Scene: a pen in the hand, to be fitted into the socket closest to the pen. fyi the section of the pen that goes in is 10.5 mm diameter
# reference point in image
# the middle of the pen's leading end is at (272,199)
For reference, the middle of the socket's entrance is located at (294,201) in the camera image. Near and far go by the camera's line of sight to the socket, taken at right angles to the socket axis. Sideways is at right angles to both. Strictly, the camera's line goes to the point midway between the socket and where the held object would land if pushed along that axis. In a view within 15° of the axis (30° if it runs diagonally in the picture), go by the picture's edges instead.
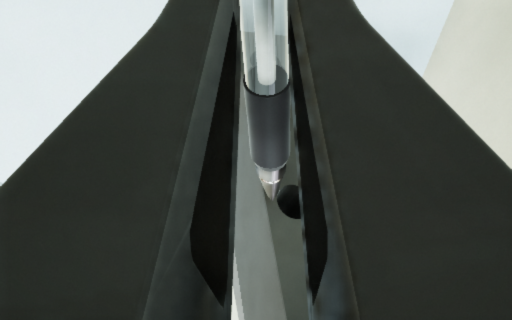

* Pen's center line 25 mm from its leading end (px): (270,152)
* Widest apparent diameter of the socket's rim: 38 px
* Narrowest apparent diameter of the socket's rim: 31 px
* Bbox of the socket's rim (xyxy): [276, 184, 312, 219]
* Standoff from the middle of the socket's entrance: 1.4 mm
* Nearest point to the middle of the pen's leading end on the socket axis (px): (296,199)
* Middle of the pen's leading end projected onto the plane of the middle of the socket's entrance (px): (270,201)

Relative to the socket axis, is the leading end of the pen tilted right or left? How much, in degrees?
19 deg right

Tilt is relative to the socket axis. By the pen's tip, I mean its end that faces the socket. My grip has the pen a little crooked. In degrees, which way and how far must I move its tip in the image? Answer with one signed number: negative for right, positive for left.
19°

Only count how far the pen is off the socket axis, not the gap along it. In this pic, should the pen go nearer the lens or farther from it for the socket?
Farther

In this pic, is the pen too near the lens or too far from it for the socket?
Too near
